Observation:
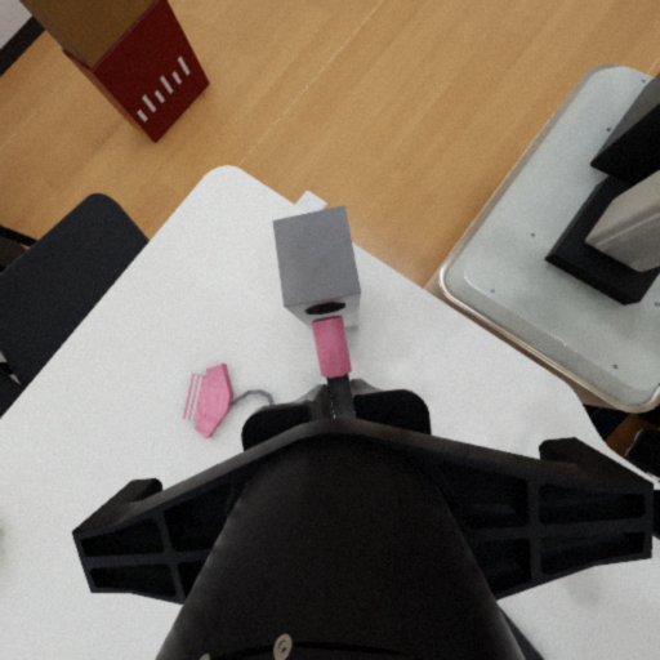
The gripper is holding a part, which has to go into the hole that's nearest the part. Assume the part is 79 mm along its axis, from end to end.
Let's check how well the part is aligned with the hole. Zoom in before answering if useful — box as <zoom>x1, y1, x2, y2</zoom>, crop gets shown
<zoom>250, 290, 440, 480</zoom>
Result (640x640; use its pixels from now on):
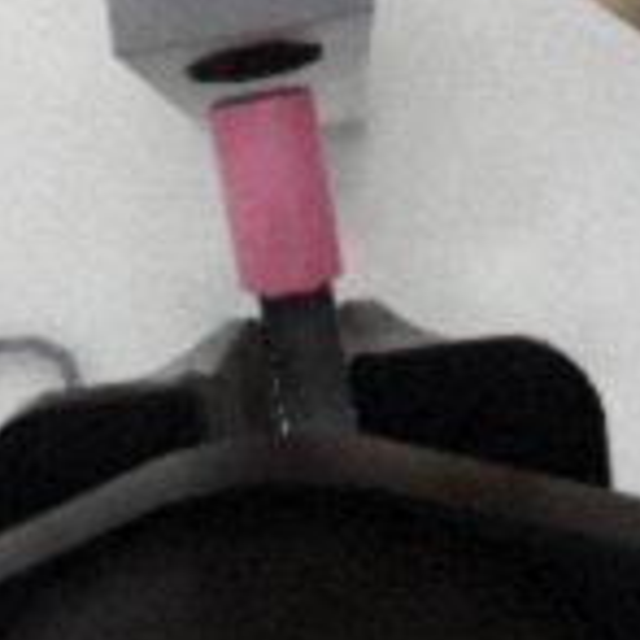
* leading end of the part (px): [259, 94]
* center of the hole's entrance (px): [253, 63]
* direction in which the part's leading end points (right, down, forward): [-0.18, -0.98, -0.12]
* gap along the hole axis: 4.5 mm
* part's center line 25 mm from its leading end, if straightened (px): [281, 232]
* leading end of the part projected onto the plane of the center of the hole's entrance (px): [255, 70]

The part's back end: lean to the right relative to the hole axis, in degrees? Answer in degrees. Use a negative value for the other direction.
+1

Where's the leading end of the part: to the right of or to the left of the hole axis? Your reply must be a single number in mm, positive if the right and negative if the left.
+0.1

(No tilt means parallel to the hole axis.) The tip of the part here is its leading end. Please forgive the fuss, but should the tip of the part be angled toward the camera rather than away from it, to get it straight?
No

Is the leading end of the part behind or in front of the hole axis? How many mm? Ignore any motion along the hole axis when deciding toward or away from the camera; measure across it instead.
Unclear from this view: probably between 6.0 mm in front and 7.0 mm behind. A closer look or another angle would help.
